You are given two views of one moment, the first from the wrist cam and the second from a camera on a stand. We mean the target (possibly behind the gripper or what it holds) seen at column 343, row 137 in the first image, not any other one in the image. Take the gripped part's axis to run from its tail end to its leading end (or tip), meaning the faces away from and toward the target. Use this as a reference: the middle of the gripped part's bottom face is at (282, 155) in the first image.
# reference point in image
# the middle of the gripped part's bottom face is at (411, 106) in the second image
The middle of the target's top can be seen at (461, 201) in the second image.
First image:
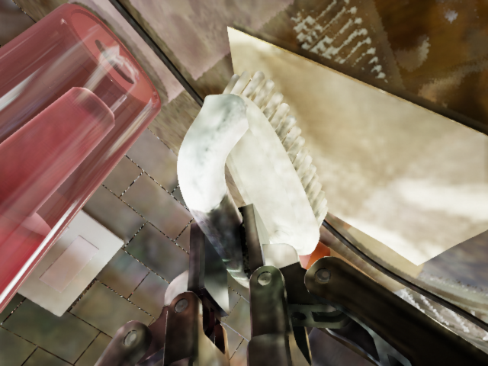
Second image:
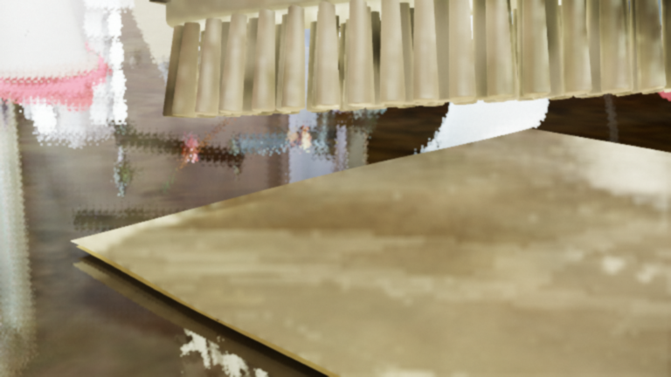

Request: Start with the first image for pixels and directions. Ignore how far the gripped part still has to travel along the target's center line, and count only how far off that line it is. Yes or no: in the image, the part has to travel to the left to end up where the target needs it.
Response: No
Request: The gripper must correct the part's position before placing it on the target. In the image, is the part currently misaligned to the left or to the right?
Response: To the left
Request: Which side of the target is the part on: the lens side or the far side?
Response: the far side
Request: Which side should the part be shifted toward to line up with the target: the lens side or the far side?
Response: the lens side
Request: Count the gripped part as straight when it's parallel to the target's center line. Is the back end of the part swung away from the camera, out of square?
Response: No
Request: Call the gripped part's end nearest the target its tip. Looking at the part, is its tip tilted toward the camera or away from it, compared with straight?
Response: away
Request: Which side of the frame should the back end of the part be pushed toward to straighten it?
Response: Left
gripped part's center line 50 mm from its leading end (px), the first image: (236, 224)
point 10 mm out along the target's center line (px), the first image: (333, 150)
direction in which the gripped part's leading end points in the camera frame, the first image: [0.51, -0.70, 0.50]
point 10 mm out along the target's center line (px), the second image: (464, 158)
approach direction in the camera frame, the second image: [-0.01, 0.96, 0.28]
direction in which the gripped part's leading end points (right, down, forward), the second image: [0.05, 1.00, 0.06]
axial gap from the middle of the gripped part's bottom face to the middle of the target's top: 25 mm
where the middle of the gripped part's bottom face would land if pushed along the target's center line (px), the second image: (407, 227)
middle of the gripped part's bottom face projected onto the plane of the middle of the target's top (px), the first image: (307, 123)
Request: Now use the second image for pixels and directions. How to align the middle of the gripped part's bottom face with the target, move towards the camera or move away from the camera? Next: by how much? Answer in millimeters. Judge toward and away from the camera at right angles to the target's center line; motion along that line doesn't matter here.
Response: away, 20 mm
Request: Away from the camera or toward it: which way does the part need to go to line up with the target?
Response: away
